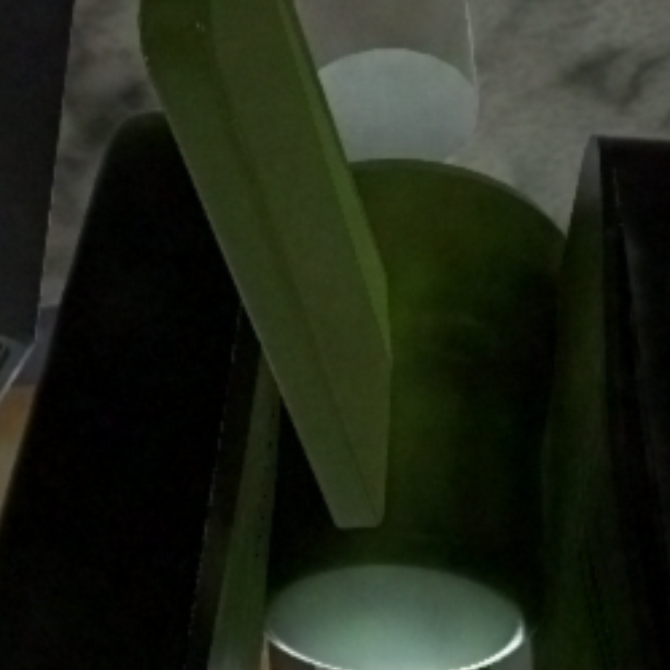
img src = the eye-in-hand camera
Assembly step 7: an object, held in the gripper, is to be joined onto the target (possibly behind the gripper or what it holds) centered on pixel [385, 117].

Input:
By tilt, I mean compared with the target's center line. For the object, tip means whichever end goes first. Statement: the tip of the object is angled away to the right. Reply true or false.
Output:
true

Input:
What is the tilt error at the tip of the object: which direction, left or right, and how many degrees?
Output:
Right, 4°

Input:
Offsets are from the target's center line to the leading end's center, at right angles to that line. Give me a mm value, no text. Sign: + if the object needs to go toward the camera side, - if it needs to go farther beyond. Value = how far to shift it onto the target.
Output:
2.1

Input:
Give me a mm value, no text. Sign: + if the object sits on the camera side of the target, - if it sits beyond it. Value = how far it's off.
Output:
-2.1

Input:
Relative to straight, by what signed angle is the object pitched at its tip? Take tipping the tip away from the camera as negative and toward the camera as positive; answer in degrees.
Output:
-2°

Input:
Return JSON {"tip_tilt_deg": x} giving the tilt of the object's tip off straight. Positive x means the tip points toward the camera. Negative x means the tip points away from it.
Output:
{"tip_tilt_deg": -2}
